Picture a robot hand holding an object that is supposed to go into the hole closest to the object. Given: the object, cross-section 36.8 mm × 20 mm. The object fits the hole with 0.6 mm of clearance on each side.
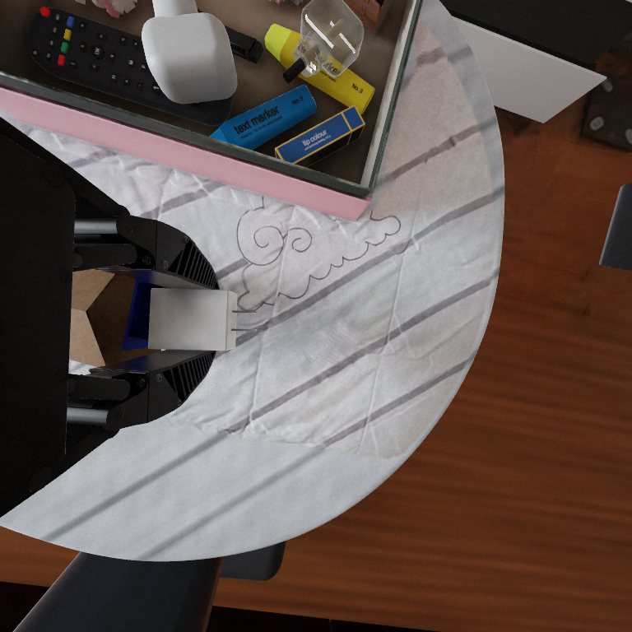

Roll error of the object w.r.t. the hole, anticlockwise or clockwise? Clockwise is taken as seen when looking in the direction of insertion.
Clockwise
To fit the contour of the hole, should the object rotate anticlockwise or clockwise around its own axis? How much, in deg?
Anticlockwise, 3 degrees
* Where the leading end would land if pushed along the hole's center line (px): (145, 315)
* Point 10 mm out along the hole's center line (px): (159, 316)
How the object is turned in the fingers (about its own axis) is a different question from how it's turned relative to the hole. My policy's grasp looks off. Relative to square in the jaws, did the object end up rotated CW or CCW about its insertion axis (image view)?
CW
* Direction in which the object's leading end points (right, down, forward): [-1.00, -0.02, -0.02]
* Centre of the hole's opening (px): (145, 313)
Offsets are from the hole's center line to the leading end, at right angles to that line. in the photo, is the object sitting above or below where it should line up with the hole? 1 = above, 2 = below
2
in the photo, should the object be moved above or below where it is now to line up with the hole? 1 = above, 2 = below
1
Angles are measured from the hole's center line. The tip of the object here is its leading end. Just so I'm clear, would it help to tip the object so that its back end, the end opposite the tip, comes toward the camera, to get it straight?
Yes
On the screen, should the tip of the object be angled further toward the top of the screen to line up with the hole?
Yes
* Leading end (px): (157, 318)
